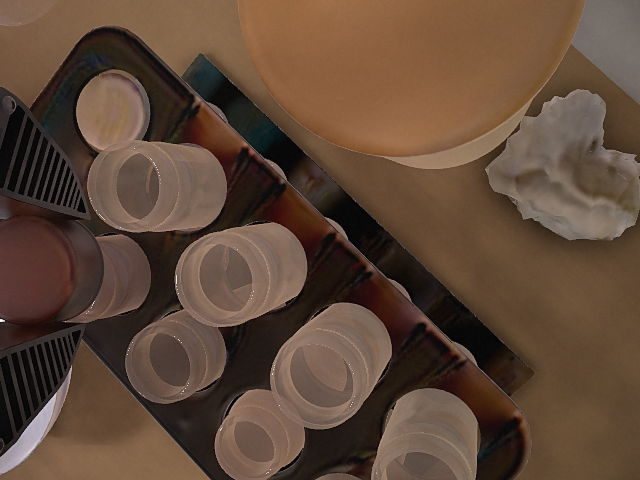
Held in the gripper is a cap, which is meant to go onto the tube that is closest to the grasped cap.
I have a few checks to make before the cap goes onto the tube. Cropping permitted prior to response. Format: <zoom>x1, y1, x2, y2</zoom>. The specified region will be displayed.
<zoom>0, 160, 280, 440</zoom>
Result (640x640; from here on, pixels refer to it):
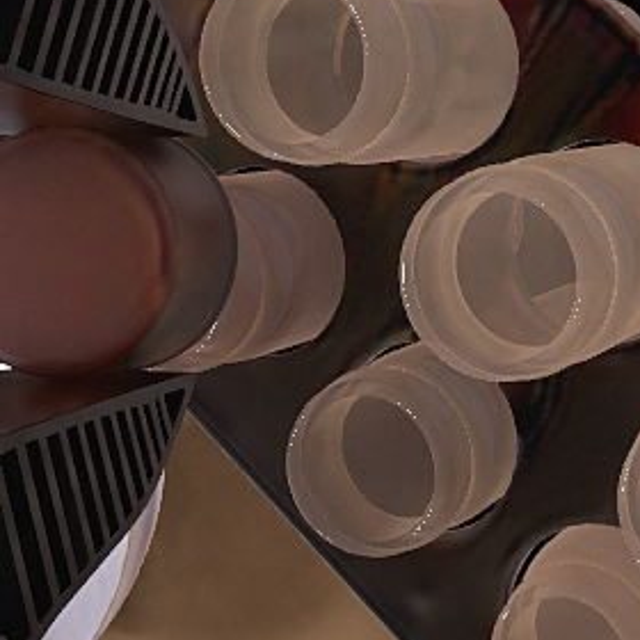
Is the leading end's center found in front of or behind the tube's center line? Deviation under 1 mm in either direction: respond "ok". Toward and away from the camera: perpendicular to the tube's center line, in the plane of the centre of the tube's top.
In front
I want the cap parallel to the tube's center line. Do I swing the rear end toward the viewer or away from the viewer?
Away
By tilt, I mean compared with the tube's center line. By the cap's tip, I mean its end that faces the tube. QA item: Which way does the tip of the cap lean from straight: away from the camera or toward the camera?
The tip leans 8° away from the camera.
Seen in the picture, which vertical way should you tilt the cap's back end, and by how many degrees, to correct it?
Down, 4°
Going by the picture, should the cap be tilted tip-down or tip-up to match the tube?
tip-up
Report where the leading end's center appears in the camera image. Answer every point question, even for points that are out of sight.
(124, 248)
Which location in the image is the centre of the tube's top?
(149, 286)
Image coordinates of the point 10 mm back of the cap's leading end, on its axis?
(78, 250)
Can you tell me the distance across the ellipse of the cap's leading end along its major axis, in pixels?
246
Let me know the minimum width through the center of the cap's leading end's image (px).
229
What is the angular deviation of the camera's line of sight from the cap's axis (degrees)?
30
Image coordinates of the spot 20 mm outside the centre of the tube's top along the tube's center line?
(49, 308)
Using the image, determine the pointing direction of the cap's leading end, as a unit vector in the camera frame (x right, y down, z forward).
[0.12, 0.02, 0.99]
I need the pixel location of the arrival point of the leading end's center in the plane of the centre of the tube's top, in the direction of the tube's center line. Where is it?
(219, 231)
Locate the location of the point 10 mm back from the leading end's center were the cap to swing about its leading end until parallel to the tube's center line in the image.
(69, 257)
